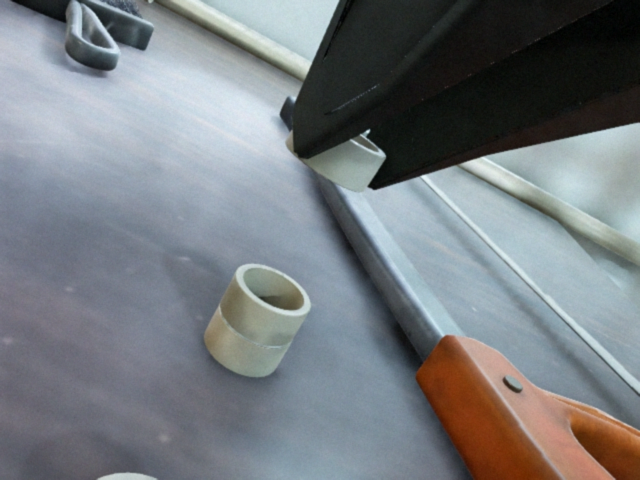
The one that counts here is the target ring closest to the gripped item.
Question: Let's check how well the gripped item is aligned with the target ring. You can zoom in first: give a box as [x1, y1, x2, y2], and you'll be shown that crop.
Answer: [190, 110, 450, 370]
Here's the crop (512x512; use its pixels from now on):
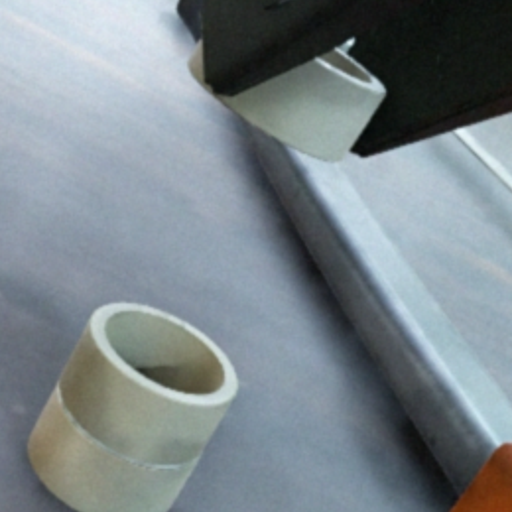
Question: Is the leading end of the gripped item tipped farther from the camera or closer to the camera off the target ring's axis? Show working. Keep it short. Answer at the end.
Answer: If it were straight, the gripped item would be seen about 75° from end-on
It's seen about 79° from end-on
Its rear end leans 79 - 75 = 4° farther from the camera, so its leading end points closer to the camera
So: closer
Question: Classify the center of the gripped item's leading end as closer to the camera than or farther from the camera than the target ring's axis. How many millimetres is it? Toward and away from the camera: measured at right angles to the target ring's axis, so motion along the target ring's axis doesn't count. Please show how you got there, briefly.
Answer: Leading end at (265, 111), target ring at (165, 351)
Gap along the axis ≈ 34.8 mm
Pushed straight on, it lands at (137, 346)
Its miss has a component of 9.5 px closer to the camera
Scale that way ≈ 3.69 px/mm
Offset = 9.5 / 3.69 = 2.6 mm
So: closer, 2.6 mm
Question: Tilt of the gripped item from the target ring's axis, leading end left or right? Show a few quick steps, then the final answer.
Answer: Leading end at (265, 111)
10 mm back along its center line: (311, 37)
If it were straight, that would be at (306, 35)
The difference has a component of 5.3 px right
At about 8.9 px/mm, that's 5.3 / 8.9 = 0.6 mm
Its rear end leans asin(0.6 / 10) = 3° that way, so its leading end points left
So: left
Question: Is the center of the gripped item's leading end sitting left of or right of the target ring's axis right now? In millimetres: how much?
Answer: left, 3.5 mm
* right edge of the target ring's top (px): (238, 390)
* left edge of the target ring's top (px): (93, 311)
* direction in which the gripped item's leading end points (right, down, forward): [-0.52, 0.80, 0.29]
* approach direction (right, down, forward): [-0.46, 0.81, 0.36]
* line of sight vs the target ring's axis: 62°
